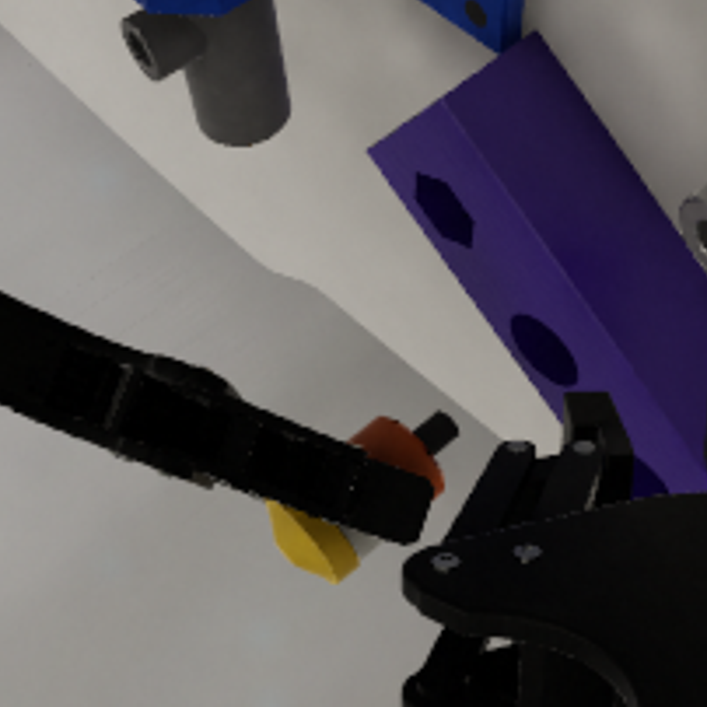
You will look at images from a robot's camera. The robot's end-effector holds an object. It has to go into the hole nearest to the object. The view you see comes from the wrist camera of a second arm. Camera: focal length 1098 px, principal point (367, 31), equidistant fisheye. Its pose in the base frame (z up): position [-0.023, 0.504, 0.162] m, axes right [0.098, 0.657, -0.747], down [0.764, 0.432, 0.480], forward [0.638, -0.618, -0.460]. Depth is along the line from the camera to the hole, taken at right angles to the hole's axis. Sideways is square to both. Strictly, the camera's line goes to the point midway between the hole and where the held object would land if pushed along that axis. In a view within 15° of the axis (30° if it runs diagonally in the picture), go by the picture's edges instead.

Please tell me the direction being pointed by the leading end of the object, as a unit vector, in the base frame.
[0.01, 0.00, -1.00]

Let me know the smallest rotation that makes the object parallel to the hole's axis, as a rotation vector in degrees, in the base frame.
[0, 0, 0]

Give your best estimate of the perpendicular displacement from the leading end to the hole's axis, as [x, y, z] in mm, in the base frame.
[-5.3, 4.7, 0.0]

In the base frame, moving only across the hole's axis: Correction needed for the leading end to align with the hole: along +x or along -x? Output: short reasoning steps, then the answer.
Move down in the image ≈ 2.2 mm, along [0.40, 0.92, 0.00]
Move farther from the camera ≈ -6.8 mm, along [0.92, -0.40, 0.00]
x: 2.2 × 0.4 + -6.8 × 0.92 = -5.4 mm
So: -x

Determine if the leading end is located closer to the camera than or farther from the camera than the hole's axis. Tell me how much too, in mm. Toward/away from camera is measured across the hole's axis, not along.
Can't tell exactly from this view: probably between 1.0 mm farther and 12.0 mm farther. I'd look again from closer, or from another side.
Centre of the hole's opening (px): (543, 350)
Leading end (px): (449, 422)
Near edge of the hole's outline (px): (559, 337)
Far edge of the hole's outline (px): (529, 363)
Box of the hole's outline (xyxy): [510, 313, 578, 386]
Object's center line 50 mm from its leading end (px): (305, 538)
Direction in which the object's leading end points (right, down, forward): [0.75, -0.47, 0.46]
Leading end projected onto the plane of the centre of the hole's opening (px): (530, 351)
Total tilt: 0°
